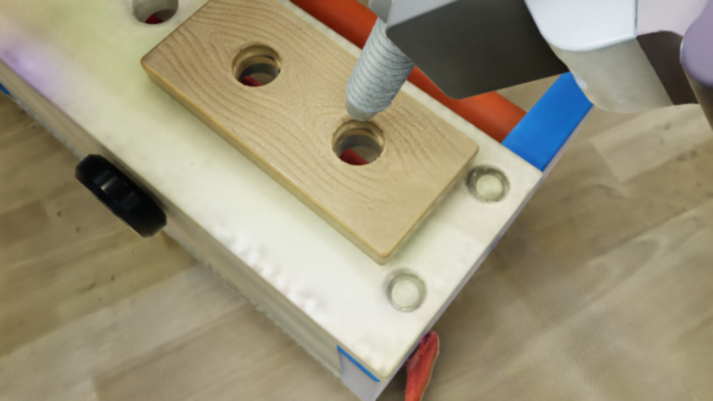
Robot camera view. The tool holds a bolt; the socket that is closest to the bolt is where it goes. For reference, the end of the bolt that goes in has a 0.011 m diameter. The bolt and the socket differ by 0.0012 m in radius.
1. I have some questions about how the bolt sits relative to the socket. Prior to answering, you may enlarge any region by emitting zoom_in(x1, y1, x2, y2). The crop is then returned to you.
zoom_in(280, 0, 500, 220)
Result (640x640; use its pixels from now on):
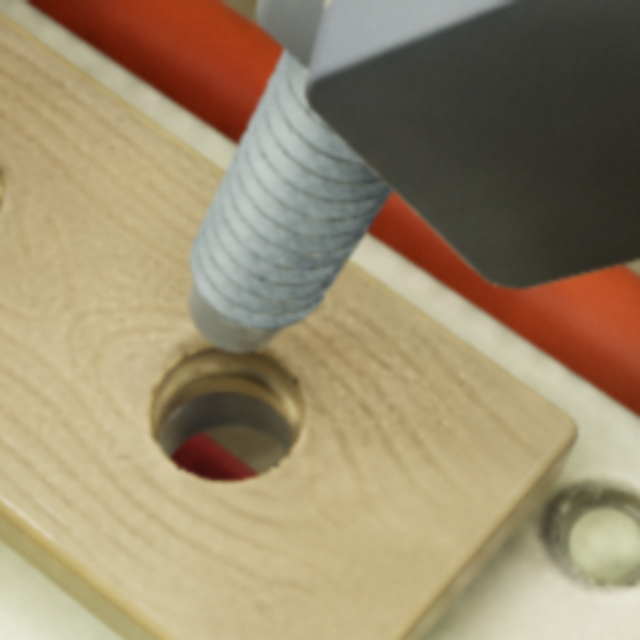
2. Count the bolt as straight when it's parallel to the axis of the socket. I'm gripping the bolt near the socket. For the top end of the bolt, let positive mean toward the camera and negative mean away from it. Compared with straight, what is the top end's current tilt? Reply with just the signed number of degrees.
3
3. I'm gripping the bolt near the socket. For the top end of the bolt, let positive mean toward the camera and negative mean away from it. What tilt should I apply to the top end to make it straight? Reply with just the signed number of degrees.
-3
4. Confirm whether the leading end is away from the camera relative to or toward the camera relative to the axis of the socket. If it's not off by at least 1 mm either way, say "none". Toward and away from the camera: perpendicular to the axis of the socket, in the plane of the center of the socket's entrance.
away
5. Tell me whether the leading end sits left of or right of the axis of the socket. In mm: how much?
right, 0.6 mm
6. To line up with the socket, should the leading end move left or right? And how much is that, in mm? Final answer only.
left, 0.6 mm
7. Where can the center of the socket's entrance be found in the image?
(226, 411)
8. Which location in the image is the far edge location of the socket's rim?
(227, 344)
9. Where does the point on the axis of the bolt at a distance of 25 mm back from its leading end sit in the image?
(324, 151)
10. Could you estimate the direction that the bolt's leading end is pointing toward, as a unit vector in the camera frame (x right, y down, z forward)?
[-0.25, 0.31, 0.92]
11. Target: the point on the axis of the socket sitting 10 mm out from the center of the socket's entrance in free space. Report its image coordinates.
(226, 355)
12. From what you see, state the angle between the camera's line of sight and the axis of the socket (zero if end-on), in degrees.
28°
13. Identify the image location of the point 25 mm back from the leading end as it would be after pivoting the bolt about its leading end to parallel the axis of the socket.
(236, 128)
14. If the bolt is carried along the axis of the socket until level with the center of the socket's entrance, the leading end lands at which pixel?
(233, 370)
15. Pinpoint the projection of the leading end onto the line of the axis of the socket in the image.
(226, 354)
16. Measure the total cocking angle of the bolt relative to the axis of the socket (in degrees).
15°
